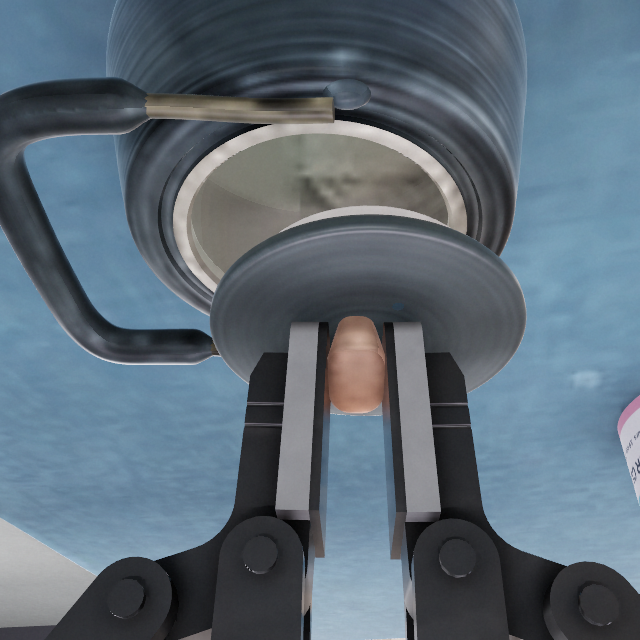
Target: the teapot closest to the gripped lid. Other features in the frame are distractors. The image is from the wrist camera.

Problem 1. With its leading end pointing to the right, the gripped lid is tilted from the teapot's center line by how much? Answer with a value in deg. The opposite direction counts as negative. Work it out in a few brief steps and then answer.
Leading end at (365, 290)
20 mm back along its center line: (366, 370)
If it were straight, that would be at (368, 371)
The difference has a component of 1.4 px to the left
At about 5.27 px/mm, that's 1.4 / 5.27 = 0.3 mm
Its back end leans asin(0.3 / 20) = 1° that way, so its leading end points to the right
So: 1
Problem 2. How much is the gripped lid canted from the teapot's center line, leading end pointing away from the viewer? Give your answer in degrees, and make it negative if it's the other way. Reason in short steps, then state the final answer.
Leading end at (365, 290)
20 mm back along its center line: (366, 370)
If it were straight, that would be at (368, 371)
The difference has a component of 1.2 px toward the viewer
At about 2.81 px/mm, that's 1.2 / 2.81 = 0.4 mm
Its back end leans asin(0.4 / 20) = 1° that way, so its leading end points away from the viewer
So: 1
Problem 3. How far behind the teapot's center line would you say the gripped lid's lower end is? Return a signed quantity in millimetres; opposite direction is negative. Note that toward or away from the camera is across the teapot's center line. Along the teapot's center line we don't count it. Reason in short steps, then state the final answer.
Leading end at (365, 290), teapot at (319, 240)
Gap along the axis ≈ 6.7 mm
Pushed straight in, it lands at (364, 265)
Its miss has a component of 25.7 px away from the viewer
Scale that way ≈ 3.22 px/mm
Offset = 25.7 / 3.22 = 8.0 mm
So: 8.0
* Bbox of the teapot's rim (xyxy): [188, 134, 451, 317]
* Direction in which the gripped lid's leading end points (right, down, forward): [0.03, -0.79, 0.61]
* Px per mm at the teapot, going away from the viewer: 3.4
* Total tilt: 1 degree
